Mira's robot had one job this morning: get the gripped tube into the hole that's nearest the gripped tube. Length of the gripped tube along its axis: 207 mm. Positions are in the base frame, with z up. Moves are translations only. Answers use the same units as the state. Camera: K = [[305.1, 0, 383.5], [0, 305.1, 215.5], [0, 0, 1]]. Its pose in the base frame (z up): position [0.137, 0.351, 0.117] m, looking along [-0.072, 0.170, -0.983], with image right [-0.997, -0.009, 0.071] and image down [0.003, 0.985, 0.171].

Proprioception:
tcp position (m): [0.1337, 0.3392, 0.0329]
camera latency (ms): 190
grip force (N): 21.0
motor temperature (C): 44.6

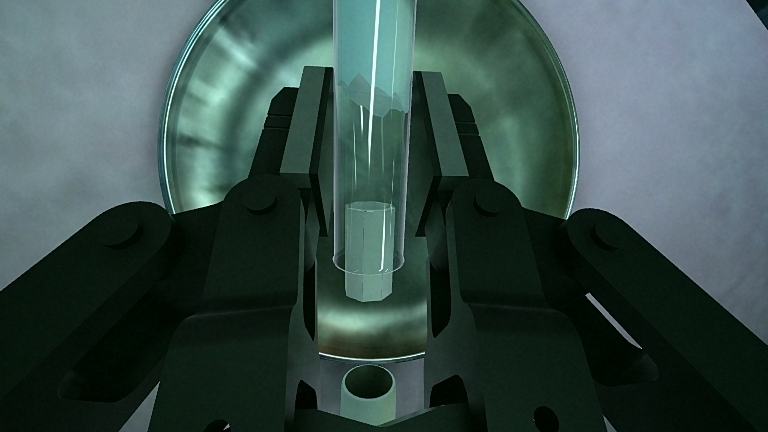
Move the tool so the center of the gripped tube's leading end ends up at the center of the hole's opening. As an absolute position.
[0.1333, 0.3730, 0.0293]
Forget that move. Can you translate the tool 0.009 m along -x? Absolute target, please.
[0.1247, 0.3392, 0.0329]
